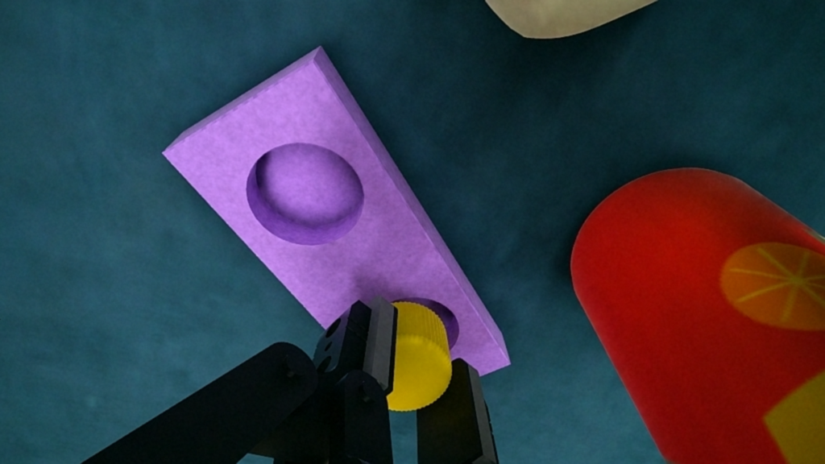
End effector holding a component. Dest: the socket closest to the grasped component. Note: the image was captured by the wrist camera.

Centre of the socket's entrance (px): (412, 333)
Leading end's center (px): (402, 338)
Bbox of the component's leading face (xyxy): [358, 301, 446, 373]
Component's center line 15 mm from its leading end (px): (403, 368)
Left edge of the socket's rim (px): (365, 336)
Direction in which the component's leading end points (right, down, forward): [-0.04, -0.40, 0.91]
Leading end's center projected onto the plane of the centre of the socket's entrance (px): (402, 331)
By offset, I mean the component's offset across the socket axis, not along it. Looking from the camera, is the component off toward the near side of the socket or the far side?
Near side
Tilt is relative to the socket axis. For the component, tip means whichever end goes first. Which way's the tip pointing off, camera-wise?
Away from the camera.
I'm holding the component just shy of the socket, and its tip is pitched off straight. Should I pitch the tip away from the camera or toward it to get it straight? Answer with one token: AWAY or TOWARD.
TOWARD
